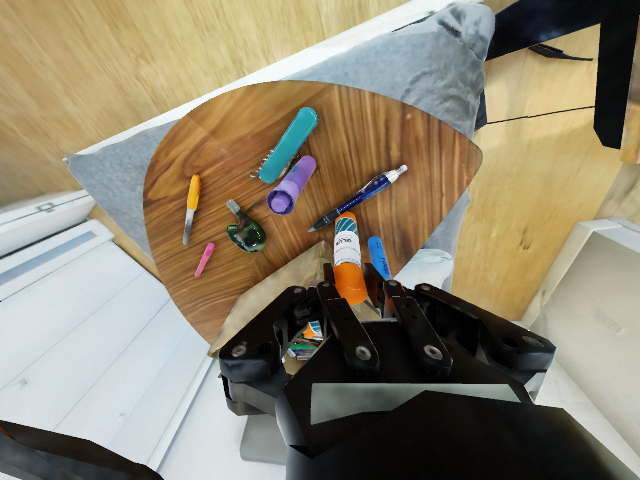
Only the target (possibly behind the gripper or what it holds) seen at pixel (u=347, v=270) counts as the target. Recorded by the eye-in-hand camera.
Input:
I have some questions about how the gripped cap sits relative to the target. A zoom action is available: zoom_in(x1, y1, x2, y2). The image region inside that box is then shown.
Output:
zoom_in(290, 220, 390, 320)
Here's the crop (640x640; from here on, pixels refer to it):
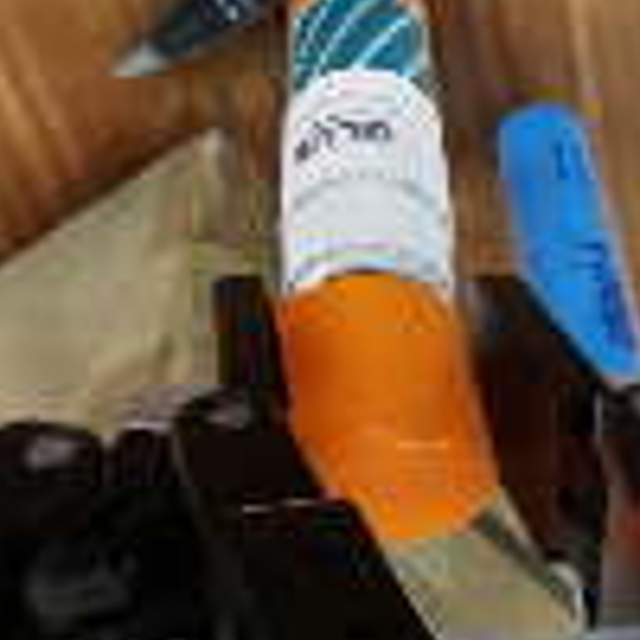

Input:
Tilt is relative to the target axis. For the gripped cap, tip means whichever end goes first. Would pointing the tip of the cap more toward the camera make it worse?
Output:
Yes

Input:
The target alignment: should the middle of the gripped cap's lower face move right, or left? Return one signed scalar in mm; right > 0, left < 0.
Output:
+1.7

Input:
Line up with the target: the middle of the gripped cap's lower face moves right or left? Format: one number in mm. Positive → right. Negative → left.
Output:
+1.7

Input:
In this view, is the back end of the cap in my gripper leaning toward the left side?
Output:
No
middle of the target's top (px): (370, 323)
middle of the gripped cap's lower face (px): (358, 335)
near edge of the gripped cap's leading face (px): (359, 272)
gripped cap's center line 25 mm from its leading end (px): (384, 497)
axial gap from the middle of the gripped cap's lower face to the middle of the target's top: 4.3 mm
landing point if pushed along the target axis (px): (358, 314)
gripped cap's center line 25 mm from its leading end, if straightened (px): (360, 477)
